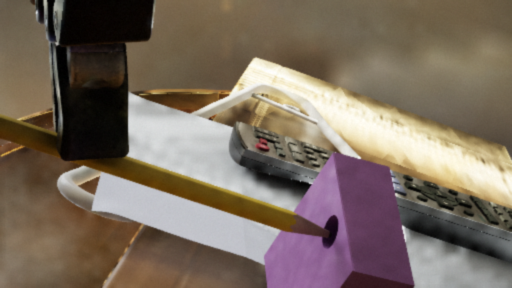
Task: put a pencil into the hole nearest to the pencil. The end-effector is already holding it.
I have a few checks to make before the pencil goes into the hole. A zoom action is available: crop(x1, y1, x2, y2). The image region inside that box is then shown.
crop(240, 178, 350, 288)
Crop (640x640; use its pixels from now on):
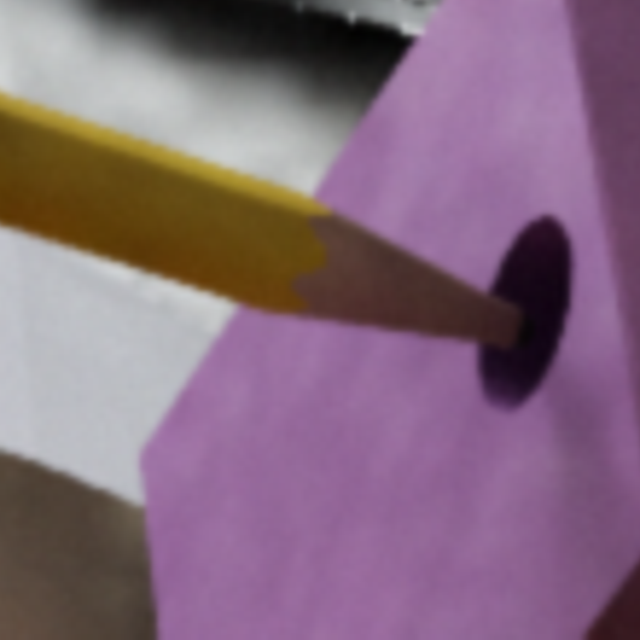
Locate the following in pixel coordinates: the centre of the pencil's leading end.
[534, 336]
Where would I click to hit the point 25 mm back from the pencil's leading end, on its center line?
[165, 216]
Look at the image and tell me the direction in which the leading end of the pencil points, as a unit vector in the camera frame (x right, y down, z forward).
[0.89, 0.31, 0.35]
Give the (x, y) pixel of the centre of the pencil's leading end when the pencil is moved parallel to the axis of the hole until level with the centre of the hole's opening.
[555, 341]
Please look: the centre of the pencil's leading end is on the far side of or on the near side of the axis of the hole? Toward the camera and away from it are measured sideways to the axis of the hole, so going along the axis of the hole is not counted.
Near side
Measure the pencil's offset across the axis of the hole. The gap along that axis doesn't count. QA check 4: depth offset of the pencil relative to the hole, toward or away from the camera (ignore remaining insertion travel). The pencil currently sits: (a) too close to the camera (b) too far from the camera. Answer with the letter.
a
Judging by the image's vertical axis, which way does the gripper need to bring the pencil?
Up
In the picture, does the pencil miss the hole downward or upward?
It misses downward in the picture.
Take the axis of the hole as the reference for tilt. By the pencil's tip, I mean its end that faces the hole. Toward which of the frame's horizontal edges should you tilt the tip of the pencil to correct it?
Toward the top edge
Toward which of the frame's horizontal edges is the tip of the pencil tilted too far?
Toward the bottom edge
